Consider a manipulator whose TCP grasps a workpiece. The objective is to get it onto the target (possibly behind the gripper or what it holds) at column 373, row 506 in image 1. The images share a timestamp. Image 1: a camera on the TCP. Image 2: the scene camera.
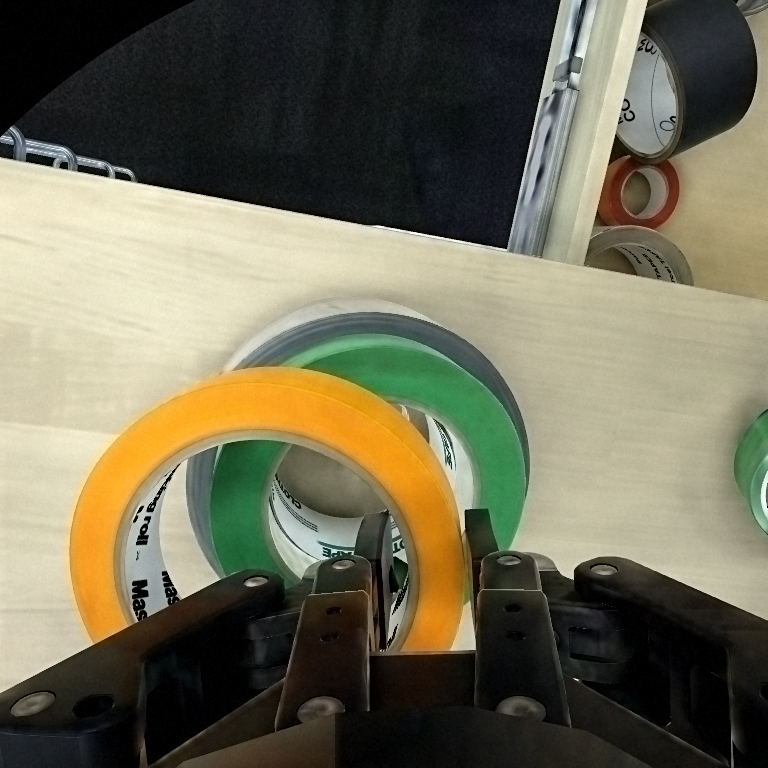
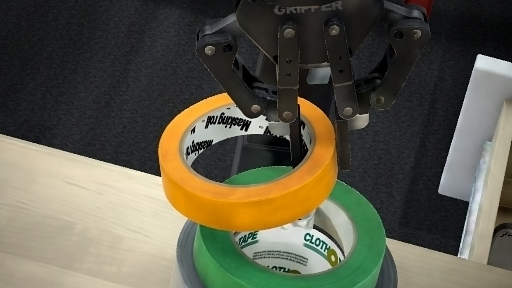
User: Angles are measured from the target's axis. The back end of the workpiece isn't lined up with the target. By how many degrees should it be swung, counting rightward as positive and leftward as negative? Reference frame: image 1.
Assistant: +12°

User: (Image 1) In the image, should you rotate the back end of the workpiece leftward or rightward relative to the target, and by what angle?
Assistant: Rightward, 12°

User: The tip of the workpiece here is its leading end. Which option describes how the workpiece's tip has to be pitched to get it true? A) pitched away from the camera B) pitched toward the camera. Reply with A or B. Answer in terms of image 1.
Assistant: B

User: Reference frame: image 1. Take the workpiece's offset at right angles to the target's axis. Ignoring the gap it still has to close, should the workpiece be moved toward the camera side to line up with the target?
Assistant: No

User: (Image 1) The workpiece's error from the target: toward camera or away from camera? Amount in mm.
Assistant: Toward camera, 12.1 mm.

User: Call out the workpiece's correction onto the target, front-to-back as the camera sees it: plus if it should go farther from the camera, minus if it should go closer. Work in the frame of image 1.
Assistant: +12.1 mm

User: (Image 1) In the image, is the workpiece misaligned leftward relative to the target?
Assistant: Yes

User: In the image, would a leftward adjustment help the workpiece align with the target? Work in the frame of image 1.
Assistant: No

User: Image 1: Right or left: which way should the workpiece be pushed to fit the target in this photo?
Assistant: It should be pushed to the right.
